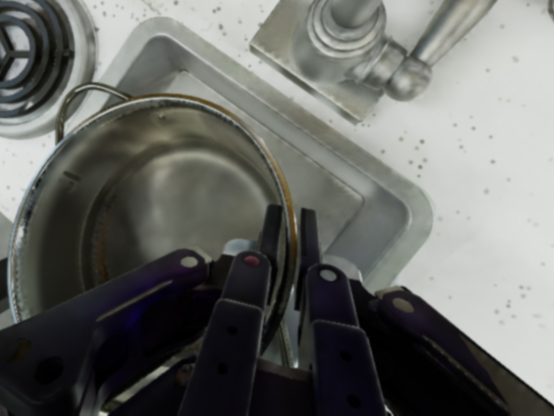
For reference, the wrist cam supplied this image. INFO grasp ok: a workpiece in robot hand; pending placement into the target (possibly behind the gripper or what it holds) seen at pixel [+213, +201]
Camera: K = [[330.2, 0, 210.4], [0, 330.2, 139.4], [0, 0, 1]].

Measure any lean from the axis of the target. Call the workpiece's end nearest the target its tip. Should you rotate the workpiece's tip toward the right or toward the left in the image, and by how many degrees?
Toward the left, 6°
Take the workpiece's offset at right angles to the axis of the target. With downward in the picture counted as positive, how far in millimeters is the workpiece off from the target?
+14.6 mm
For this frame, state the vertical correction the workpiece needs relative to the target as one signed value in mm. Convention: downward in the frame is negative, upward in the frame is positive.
+14.6 mm
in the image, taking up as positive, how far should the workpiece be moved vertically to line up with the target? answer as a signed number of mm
+14.6 mm
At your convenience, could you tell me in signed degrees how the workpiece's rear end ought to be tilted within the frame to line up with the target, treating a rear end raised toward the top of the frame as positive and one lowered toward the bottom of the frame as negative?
-20°
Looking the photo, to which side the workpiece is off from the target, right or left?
Left
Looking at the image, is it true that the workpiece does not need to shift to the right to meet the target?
No
